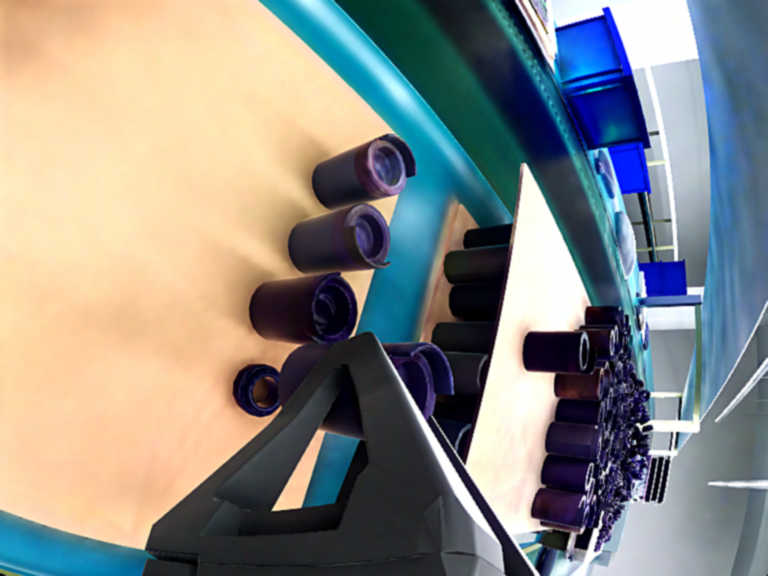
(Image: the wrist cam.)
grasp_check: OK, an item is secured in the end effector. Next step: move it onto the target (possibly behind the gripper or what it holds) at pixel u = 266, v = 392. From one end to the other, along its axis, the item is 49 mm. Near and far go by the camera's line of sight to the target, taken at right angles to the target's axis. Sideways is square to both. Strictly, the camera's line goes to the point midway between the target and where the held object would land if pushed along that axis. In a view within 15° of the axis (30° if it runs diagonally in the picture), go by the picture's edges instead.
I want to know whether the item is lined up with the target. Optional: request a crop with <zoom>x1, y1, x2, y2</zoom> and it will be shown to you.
<zoom>60, 160, 420, 520</zoom>
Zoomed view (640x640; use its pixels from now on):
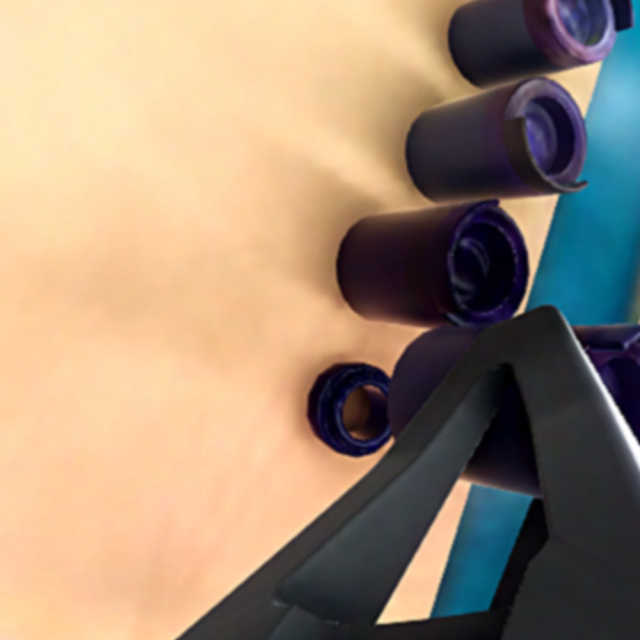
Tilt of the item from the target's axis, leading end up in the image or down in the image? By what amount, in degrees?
down, 4°
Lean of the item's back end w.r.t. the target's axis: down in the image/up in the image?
up
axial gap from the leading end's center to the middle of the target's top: 4.10 cm
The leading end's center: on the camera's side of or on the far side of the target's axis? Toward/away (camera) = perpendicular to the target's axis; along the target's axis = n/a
camera's side
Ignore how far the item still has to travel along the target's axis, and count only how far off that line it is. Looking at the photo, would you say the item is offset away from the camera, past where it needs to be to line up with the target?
No
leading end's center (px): (445, 400)
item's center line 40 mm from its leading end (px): (605, 417)
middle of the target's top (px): (367, 413)
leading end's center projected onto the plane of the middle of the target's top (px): (348, 376)
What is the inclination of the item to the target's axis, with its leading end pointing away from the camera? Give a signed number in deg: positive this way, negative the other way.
-2
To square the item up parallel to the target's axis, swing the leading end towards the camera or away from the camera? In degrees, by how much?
away, 2°
